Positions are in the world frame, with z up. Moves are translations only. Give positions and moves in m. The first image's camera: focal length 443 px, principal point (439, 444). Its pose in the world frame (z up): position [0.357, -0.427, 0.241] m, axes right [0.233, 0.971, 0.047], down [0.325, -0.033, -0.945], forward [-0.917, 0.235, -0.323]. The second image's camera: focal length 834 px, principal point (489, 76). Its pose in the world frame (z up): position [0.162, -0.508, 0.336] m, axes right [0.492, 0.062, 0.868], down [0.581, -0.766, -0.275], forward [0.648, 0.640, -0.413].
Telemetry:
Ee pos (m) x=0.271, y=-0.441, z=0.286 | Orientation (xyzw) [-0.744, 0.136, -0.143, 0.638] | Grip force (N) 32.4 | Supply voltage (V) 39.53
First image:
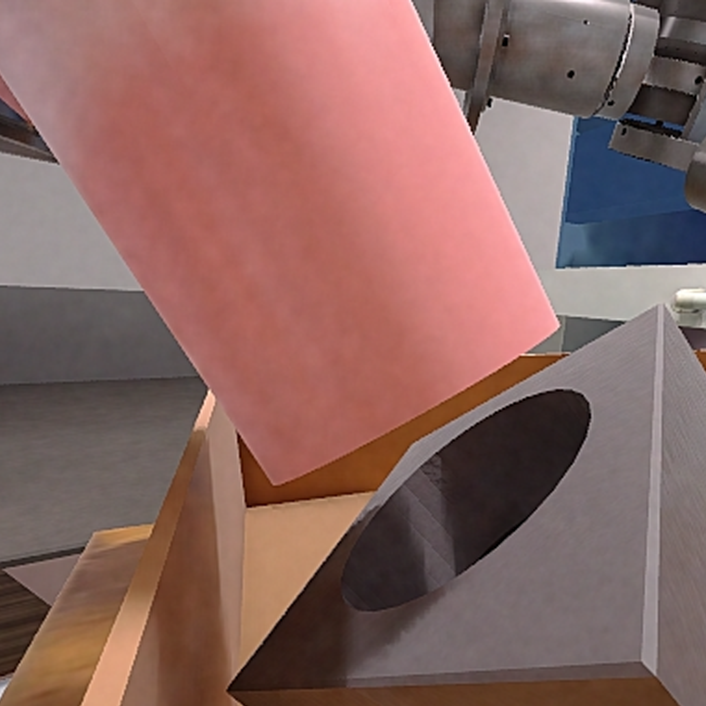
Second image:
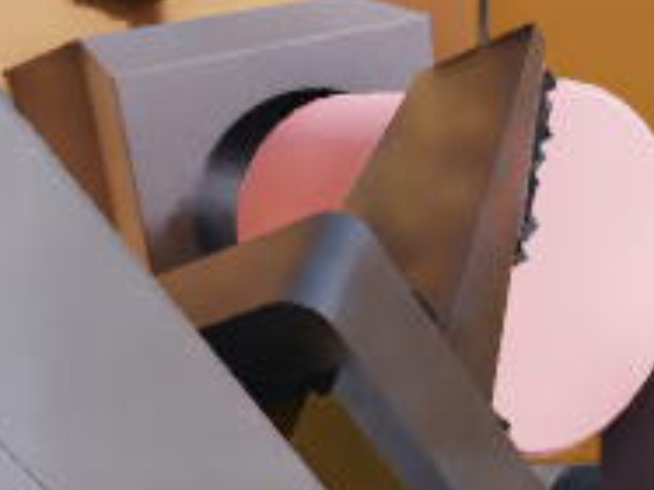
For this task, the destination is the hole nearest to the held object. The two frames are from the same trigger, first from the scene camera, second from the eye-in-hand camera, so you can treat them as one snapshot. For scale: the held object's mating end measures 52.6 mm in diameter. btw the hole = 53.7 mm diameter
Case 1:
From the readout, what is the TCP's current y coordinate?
-0.441 m
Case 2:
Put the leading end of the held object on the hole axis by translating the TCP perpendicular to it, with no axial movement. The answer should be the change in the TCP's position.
x=-0.001, y=-0.003, z=-0.003
